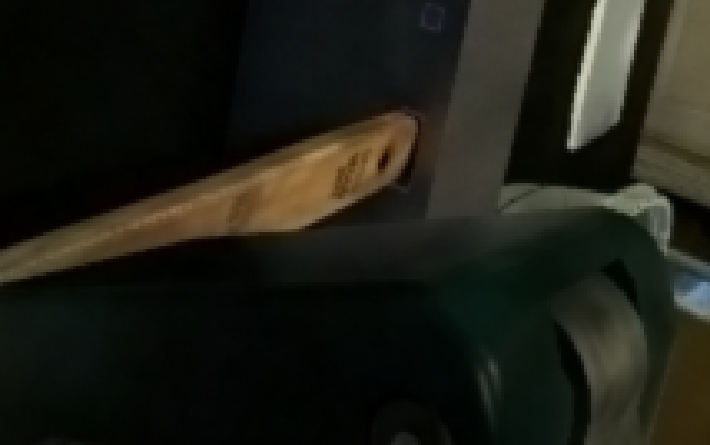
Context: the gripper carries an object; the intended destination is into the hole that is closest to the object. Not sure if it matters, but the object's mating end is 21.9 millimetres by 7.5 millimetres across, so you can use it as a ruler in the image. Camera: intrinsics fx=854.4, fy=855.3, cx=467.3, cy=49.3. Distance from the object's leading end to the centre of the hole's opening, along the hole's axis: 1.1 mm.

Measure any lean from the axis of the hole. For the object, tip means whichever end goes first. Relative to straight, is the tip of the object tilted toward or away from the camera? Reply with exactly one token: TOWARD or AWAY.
AWAY

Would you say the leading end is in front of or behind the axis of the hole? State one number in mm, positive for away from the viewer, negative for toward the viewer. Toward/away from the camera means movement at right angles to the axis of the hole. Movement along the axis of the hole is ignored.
-1

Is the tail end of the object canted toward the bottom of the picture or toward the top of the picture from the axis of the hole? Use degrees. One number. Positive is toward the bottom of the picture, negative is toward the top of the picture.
+5

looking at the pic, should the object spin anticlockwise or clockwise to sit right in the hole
anticlockwise

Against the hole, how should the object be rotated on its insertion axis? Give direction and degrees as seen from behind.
Anticlockwise 6°
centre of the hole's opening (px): (404, 150)
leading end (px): (404, 141)
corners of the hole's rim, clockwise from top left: (401, 110), (423, 119), (408, 189), (387, 179)
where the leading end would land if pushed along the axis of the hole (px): (406, 141)
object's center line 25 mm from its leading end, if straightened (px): (350, 153)
